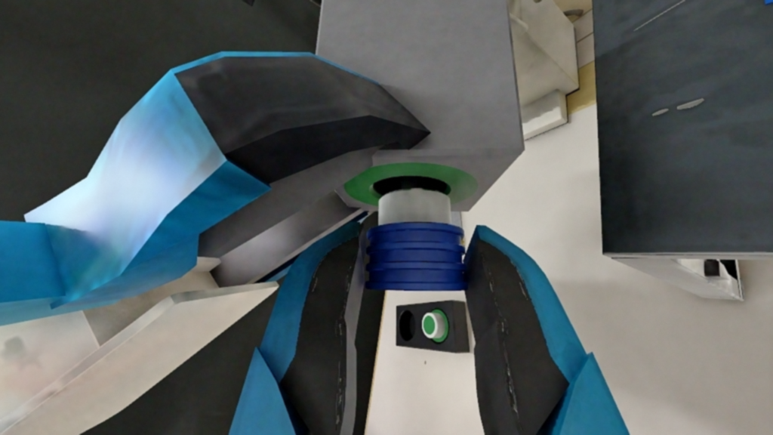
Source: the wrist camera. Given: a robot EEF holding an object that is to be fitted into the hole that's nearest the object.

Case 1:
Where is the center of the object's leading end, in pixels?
(413, 200)
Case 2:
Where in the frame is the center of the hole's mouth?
(408, 191)
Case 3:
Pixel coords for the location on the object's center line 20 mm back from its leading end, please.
(414, 243)
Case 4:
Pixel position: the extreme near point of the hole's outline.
(408, 176)
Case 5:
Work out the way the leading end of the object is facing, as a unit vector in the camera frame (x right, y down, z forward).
[0.01, -0.97, 0.25]
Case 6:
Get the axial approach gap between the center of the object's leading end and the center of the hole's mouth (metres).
0.0032
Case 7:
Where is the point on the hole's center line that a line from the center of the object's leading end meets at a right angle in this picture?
(408, 198)
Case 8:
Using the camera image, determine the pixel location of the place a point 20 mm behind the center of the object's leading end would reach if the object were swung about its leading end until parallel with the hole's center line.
(414, 243)
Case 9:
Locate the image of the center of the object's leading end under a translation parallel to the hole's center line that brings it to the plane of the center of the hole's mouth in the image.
(413, 193)
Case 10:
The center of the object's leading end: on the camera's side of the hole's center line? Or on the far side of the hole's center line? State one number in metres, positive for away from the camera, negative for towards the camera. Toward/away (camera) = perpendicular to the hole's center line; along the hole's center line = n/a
0.0032
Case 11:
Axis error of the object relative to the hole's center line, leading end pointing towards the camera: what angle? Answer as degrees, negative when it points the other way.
-1
